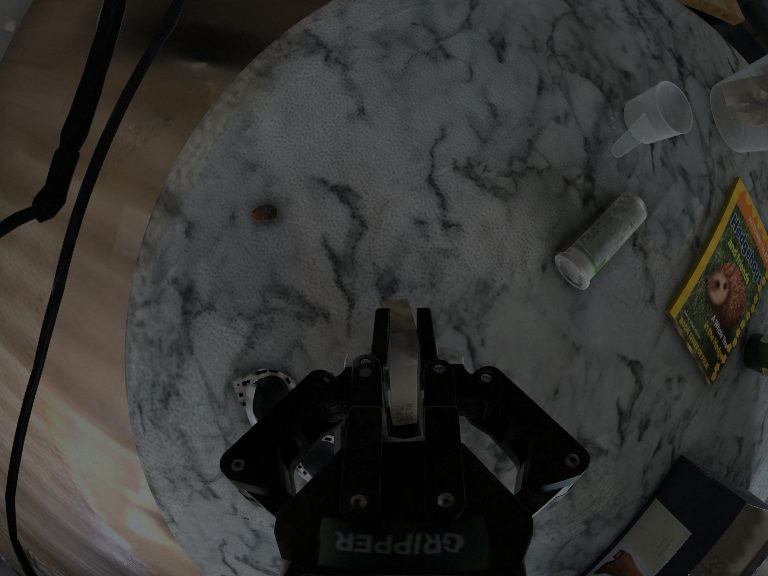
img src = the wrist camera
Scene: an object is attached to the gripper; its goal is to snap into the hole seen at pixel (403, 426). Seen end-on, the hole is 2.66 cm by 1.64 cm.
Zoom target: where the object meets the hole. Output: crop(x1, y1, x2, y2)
crop(320, 290, 520, 490)
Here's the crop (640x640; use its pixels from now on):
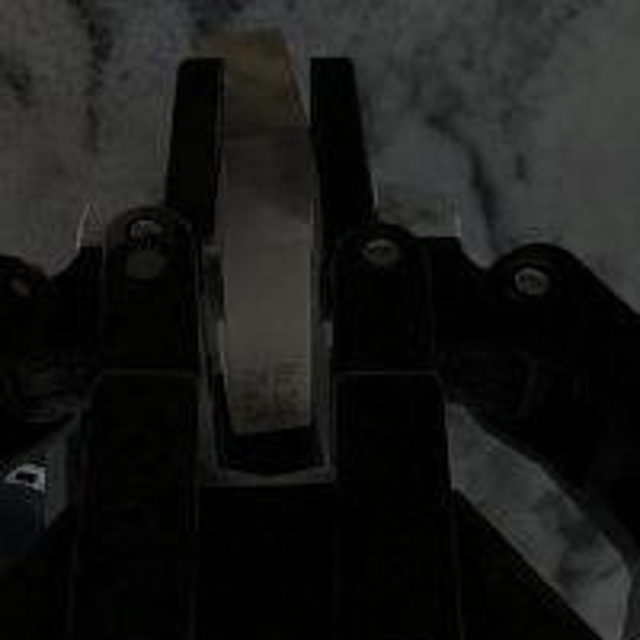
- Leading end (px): (263, 380)
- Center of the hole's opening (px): (266, 435)
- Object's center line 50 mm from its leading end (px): (245, 201)
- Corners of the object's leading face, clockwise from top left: (217, 336), (290, 325), (311, 426), (233, 438)
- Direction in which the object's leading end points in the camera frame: [0.09, 0.82, 0.56]
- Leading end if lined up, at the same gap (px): (265, 425)
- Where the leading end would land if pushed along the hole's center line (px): (263, 390)
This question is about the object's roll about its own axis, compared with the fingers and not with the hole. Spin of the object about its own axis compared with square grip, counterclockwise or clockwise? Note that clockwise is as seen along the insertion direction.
Counterclockwise
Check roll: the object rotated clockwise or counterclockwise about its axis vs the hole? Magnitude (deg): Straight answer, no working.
Counterclockwise, 2°
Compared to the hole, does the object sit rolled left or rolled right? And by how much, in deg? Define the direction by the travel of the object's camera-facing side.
Right, 2°
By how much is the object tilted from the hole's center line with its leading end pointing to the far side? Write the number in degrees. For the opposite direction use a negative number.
-1
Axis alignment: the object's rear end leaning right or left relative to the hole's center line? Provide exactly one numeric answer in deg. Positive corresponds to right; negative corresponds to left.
0
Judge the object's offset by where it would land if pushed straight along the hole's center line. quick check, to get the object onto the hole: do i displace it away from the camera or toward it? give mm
toward the camera, 10.7 mm
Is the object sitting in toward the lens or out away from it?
out
